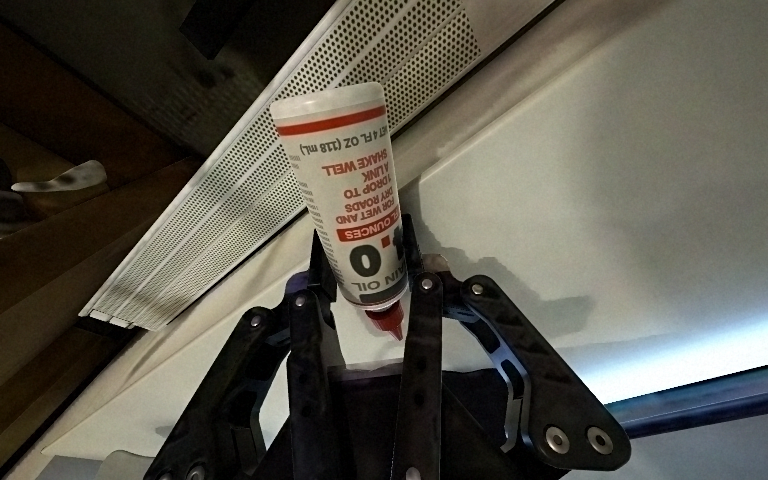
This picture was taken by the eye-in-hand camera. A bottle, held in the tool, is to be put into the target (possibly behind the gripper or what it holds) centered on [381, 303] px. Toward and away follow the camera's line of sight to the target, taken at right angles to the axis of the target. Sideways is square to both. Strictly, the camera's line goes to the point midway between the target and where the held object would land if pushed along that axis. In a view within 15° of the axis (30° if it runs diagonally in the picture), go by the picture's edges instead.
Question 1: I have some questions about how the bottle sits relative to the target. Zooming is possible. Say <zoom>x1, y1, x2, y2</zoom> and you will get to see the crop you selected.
<zoom>310, 200, 450, 340</zoom>
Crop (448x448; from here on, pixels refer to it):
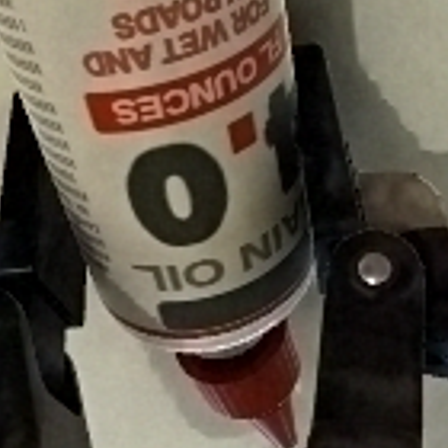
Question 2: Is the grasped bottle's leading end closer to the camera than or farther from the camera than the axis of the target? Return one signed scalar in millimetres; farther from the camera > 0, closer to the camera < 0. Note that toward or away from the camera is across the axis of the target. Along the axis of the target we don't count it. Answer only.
0
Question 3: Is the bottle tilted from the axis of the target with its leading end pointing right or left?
left
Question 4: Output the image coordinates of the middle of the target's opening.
(229, 330)
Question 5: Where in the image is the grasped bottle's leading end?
(223, 320)
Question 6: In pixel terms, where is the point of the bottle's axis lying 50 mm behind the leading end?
(170, 117)
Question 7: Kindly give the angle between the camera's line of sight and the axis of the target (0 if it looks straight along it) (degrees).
41°
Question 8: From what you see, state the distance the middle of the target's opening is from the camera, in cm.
15.3 cm
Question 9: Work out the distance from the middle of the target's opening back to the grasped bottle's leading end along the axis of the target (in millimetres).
3 mm
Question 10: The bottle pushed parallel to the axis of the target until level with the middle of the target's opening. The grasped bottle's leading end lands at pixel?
(228, 330)
